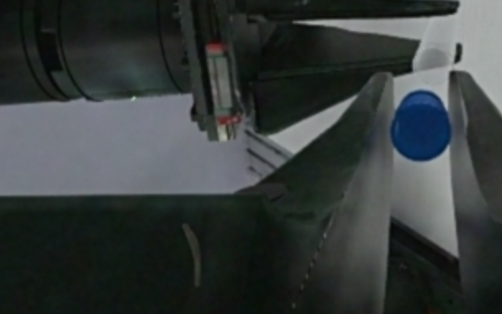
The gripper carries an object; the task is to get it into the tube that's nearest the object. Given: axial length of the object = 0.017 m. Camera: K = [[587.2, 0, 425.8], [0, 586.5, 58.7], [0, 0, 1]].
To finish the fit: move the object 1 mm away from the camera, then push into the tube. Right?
No. That move goes the wrong way. Tilt the object's tail end 3.3° left and 4.9° away from the camera, pivoting on its leading end. Shift the object 1 mm towards the camera. Then push it straight in.
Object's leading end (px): (421, 110)
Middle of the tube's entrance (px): (433, 65)
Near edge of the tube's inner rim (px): (437, 47)
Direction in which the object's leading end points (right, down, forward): [0.01, -0.20, 0.98]
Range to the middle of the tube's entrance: 17.3 cm
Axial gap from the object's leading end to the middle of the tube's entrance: 35 mm
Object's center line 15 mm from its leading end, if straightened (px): (415, 134)
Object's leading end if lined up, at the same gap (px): (422, 106)
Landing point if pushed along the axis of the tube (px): (432, 68)
